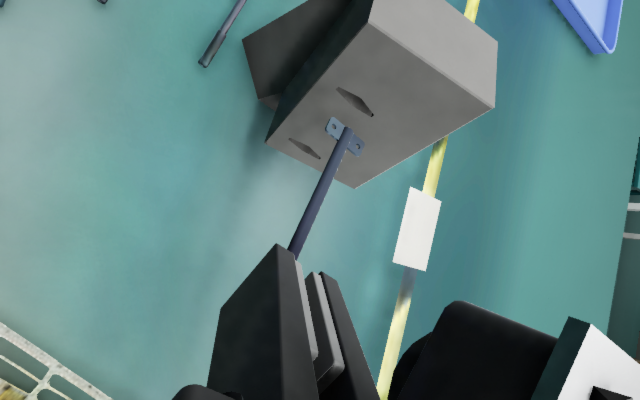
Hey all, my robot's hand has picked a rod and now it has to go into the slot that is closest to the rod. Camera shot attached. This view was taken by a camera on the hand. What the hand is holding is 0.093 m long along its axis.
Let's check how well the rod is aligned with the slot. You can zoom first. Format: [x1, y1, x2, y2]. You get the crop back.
[170, 70, 490, 390]
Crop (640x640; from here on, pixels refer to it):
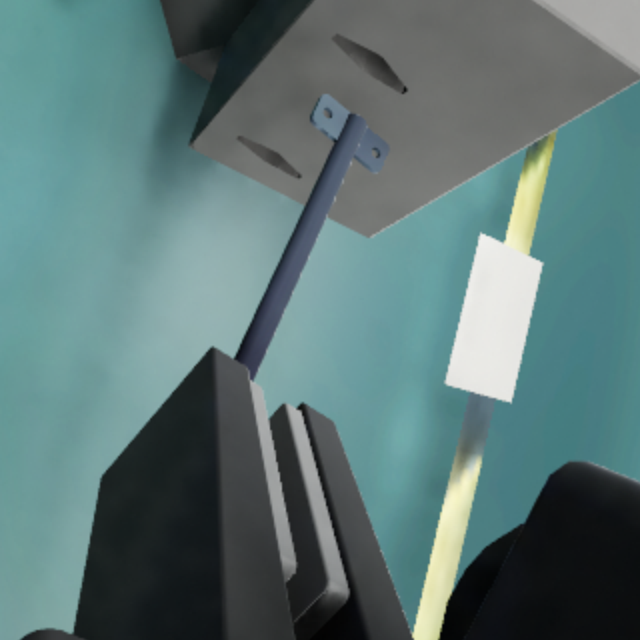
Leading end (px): [357, 119]
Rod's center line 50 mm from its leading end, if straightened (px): [298, 349]
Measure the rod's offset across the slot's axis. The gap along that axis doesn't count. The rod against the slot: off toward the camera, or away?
toward the camera
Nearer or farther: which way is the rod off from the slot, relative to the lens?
Nearer
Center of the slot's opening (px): [372, 63]
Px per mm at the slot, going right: 4.7
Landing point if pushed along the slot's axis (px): [375, 51]
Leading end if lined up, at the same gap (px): [354, 131]
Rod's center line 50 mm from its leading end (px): [259, 335]
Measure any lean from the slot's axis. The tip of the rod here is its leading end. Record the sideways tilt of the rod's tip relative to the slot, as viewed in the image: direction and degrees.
Right, 8°
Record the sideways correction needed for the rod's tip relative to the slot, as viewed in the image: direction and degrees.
Left, 8°
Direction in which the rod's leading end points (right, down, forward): [0.37, -0.82, 0.44]
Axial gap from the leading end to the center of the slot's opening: 18 mm
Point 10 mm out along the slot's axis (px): [362, 99]
